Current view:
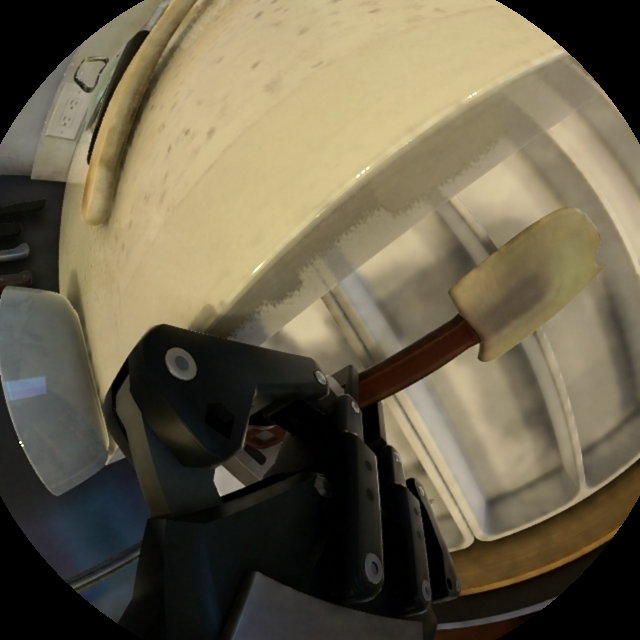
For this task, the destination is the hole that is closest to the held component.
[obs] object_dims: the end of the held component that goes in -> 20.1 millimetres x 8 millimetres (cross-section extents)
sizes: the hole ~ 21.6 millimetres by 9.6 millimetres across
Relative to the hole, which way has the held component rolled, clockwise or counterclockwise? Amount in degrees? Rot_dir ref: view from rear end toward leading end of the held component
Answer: Counterclockwise, 8°

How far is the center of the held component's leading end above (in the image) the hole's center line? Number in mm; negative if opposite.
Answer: 10.4

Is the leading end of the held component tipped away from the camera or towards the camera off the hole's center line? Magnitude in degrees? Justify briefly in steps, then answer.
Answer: Leading end at (250, 441)
50 mm back along its center line: (294, 422)
If it were straight, that would be at (294, 422)
The difference has a component of 0.5 px away from the camera
At about 1.11 px/mm, that's 0.5 / 1.11 = 0.5 mm
Its rear end leans asin(0.5 / 50) = 1° that way, so its leading end points towards the camera
Answer: Towards, 1°

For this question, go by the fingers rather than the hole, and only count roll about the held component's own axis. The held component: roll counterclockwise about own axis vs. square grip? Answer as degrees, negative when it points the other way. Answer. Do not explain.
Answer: 8

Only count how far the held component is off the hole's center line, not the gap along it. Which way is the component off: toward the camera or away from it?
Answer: Toward the camera, 5.5 mm.

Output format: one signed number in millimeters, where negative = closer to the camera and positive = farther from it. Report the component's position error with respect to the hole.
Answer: -5.5
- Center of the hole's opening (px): (255, 453)
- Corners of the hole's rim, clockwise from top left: (248, 440), (267, 458), (262, 467), (242, 448)
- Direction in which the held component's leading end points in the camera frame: [-0.72, 0.54, 0.43]
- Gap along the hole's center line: 7.9 mm
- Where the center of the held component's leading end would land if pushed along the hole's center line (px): (244, 443)
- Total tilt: 1°
